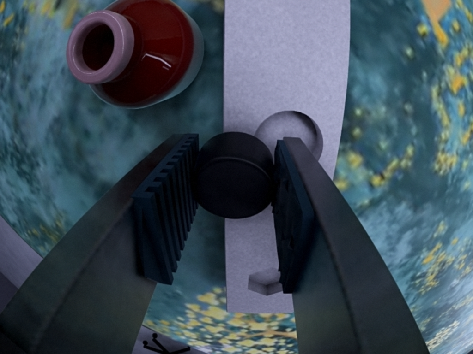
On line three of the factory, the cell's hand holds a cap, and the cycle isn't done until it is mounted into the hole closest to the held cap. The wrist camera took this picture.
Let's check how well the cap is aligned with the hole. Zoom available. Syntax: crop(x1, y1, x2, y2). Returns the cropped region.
crop(20, 40, 310, 330)
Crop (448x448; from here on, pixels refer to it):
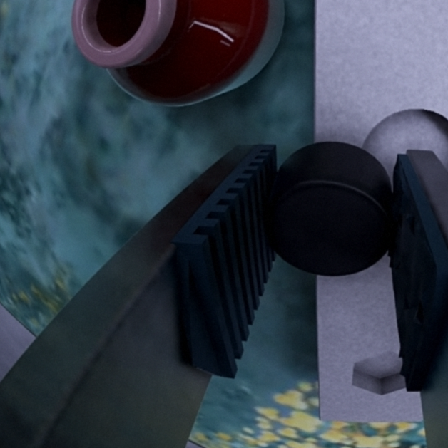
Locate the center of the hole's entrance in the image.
(415,164)
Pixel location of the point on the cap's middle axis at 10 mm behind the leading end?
(329,222)
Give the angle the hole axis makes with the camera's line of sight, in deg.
21°
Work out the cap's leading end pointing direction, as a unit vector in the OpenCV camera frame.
[0.06, -0.62, 0.78]
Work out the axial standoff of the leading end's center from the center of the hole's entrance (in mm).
7.3 mm
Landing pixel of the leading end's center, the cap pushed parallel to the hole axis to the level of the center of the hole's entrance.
(334,181)
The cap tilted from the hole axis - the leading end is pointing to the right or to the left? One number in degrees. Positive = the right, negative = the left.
3
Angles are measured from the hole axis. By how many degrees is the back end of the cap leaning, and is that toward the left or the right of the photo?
3°, toward the left.
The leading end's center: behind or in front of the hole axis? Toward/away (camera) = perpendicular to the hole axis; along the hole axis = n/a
Behind
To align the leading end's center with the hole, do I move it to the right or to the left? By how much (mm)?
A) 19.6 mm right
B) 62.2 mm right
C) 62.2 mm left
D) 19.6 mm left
A
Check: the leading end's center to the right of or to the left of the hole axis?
Left
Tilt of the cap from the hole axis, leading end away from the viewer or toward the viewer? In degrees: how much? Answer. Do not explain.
Toward, 12°
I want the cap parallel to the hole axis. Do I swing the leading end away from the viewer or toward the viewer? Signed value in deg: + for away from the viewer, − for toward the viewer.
12
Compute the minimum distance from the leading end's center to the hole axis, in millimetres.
19.6 mm
